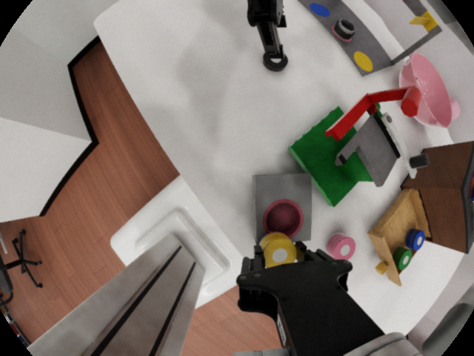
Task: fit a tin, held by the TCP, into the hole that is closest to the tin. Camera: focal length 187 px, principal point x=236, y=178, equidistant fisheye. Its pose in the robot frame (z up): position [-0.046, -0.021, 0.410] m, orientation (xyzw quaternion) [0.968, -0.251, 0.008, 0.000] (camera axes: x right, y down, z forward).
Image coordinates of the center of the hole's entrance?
x=283, y=220
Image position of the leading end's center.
x=274, y=246
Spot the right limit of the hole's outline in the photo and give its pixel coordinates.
x=300, y=219
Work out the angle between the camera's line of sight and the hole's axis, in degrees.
19.9°
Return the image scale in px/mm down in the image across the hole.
0.8
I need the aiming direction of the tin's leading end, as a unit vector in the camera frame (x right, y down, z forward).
[-0.01, 0.01, 1.00]
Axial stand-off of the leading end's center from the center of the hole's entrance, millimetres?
Unclear at this size: roughly 0 to 15 mm. A closer look would help.
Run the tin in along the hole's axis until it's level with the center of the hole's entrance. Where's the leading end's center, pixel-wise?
x=274, y=245
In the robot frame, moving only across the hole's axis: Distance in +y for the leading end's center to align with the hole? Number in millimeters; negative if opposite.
22.2
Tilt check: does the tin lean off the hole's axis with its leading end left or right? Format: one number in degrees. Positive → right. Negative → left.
0.2
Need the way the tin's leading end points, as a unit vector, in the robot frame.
[0.00, -0.01, -1.00]
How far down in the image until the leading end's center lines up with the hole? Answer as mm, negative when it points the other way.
-31.1
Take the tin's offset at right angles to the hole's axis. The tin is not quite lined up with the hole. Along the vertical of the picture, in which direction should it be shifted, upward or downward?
Upward
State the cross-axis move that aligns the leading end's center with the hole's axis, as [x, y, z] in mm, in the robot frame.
[24.2, 22.2, 0.0]
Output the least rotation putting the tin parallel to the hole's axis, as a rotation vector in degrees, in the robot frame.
[0, 0, 0]
